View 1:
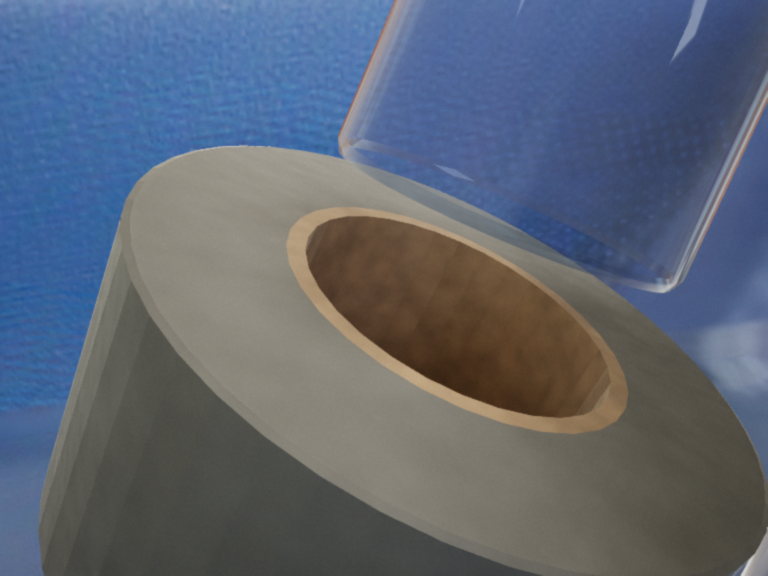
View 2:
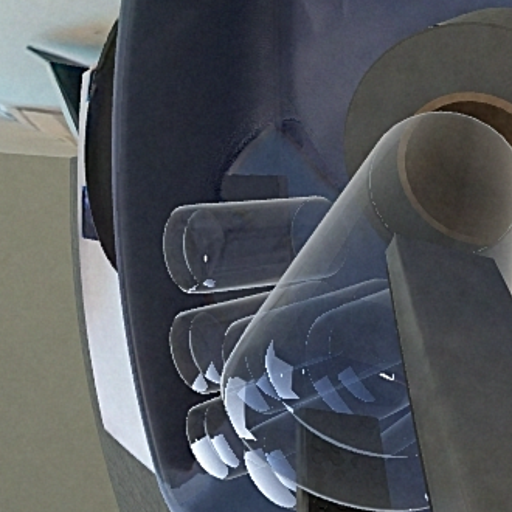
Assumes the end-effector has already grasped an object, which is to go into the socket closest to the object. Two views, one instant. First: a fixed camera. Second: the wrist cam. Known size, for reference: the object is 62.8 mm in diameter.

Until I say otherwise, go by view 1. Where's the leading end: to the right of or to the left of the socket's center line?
Left

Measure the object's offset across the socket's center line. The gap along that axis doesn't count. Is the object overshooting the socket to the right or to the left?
left

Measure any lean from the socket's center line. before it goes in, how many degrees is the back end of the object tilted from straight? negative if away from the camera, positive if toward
-10°

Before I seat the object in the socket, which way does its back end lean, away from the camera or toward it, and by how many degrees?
Away from the camera, by 10 degrees.

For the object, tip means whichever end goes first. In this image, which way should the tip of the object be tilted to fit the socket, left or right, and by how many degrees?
Left, 5 degrees

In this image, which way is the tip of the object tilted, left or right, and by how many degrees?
Right, 5 degrees

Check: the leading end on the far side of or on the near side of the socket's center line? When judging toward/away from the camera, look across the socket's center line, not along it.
Near side

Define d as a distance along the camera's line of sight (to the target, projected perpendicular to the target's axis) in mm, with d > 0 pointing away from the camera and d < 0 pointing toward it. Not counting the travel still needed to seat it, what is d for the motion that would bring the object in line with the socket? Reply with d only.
6.1
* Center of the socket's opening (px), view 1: (461, 303)
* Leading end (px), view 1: (502, 214)
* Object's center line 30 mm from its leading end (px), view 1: (577, 46)
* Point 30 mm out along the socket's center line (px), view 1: (535, 166)
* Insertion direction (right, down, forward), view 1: [-0.40, 0.81, 0.42]
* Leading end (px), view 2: (444, 188)
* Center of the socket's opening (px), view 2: (474, 173)
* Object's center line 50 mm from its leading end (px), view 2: (419, 255)
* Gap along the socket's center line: 21.3 mm
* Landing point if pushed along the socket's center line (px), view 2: (461, 167)
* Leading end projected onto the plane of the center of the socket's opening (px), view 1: (449, 311)

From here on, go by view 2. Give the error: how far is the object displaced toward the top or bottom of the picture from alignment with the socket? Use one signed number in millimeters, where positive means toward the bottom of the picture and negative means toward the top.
-2.0 mm

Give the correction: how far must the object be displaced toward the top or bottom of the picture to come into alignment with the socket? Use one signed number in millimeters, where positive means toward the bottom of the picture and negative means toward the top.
+2.0 mm
